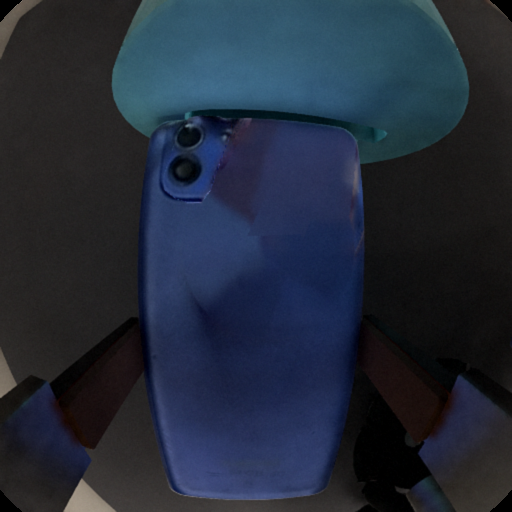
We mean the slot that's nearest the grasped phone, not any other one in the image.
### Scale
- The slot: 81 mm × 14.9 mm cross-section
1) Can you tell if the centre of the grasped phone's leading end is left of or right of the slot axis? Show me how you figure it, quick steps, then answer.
Leading end at (254, 120), slot at (291, 121)
Gap along the axis ≈ 3.0 mm
Pushed straight in, it lands at (255, 113)
Its miss has a component of 36.2 px left
Scale that way ≈ 2.71 px/mm
Offset = 36.2 / 2.71 = 13.4 mm
Final answer: Left
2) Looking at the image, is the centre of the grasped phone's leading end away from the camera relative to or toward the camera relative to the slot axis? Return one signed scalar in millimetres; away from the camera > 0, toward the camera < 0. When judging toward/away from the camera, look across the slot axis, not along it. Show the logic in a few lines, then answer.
Leading end at (254, 120), slot at (291, 121)
Gap along the axis ≈ 3.0 mm
Pushed straight in, it lands at (255, 113)
Its miss has a component of 7.2 px toward the camera
Scale that way ≈ 1.21 px/mm
Offset = 7.2 / 1.21 = 6.0 mm
Final answer: -6.0
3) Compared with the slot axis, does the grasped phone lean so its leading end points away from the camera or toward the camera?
Away
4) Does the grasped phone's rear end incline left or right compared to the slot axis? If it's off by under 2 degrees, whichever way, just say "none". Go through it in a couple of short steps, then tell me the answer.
Leading end at (254, 120)
50 mm back along its center line: (252, 262)
If it were straight, that would be at (250, 261)
The difference has a component of 3.2 px right
At about 3.08 px/mm, that's 3.2 / 3.08 = 1.0 mm
Its rear end leans asin(1.0 / 50) = 1° that way, so its leading end points left
Final answer: none
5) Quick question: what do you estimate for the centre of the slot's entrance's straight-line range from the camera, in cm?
9.6 cm
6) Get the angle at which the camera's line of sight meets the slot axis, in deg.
63
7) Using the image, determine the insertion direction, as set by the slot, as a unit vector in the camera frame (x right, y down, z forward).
[0.03, -1.00, -0.09]
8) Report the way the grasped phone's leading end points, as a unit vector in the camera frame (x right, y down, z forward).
[0.02, -1.00, 0.02]
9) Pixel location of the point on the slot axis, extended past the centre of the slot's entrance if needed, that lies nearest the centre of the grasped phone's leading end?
(291, 128)
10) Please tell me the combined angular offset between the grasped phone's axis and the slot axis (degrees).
6
